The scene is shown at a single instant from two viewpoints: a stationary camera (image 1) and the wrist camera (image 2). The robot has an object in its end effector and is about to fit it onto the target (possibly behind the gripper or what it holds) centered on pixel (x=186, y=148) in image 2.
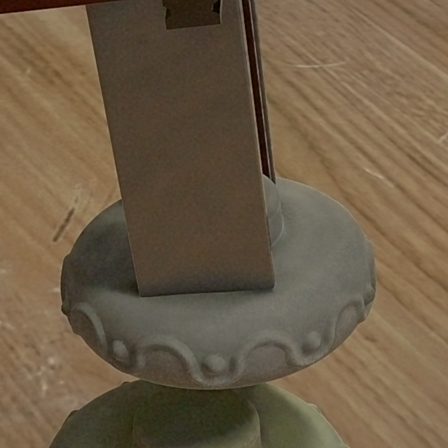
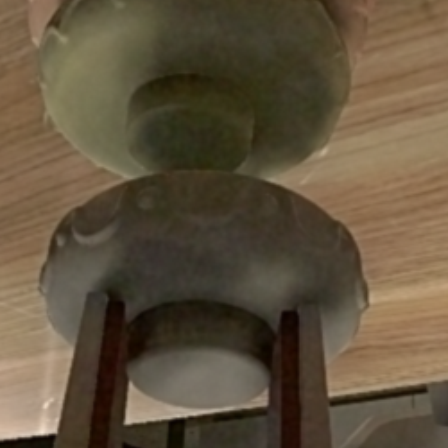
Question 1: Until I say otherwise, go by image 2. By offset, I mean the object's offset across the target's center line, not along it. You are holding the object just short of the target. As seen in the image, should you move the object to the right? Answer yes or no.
No
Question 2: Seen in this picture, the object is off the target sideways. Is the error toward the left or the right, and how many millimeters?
Toward the right, 5.3 mm
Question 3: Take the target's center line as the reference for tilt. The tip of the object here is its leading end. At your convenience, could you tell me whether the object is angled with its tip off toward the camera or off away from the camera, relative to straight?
Away
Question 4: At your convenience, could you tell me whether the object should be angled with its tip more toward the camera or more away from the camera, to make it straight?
Toward
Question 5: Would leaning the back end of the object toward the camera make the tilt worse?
Yes
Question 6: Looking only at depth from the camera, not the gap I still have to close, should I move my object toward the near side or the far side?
Toward the near side.
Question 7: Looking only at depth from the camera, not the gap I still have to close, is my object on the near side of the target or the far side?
It's on the far side.
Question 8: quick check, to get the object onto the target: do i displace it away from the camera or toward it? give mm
toward the camera, 4.6 mm
